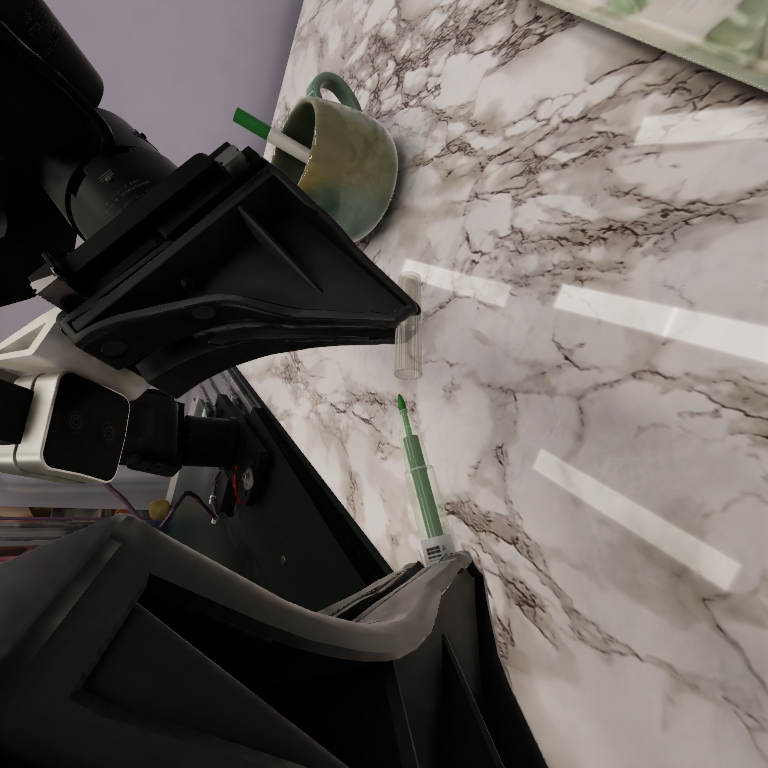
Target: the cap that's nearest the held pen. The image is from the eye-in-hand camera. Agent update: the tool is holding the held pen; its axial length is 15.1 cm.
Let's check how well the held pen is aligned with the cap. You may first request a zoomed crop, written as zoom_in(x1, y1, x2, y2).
zoom_in(330, 340, 470, 480)
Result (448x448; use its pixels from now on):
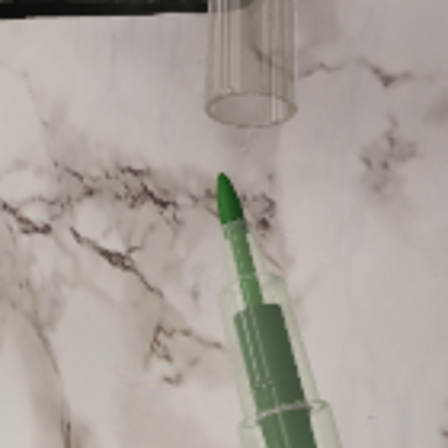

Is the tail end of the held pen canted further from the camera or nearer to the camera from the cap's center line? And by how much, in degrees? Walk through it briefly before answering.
If it were straight, the held pen would be seen about 70° from end-on
It's seen about 69° from end-on
Its tail end leans 70 - 69 = 1° nearer to the camera, so its leading end points further from the camera
So: nearer, 1°

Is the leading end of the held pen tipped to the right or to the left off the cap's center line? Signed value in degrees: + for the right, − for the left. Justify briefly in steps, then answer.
Leading end at (220, 172)
20 mm back along its center line: (266, 348)
If it were straight, that would be at (218, 355)
The difference has a component of 48.1 px to the right
At about 9.74 px/mm, that's 48.1 / 9.74 = 4.9 mm
Its tail end leans asin(4.9 / 20) = 14° that way, so its leading end points to the left
So: -14

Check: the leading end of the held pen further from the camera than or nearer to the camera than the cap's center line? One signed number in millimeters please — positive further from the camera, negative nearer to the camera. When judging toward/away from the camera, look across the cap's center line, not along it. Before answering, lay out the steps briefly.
Leading end at (220, 172), cap at (250, 109)
Gap along the axis ≈ 8.0 mm
Pushed straight in, it lands at (221, 105)
Its miss has a component of 4.7 px nearer to the camera
Scale that way ≈ 3.54 px/mm
Offset = 4.7 / 3.54 = 1.3 mm
So: -1.3
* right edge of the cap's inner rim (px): (289, 110)
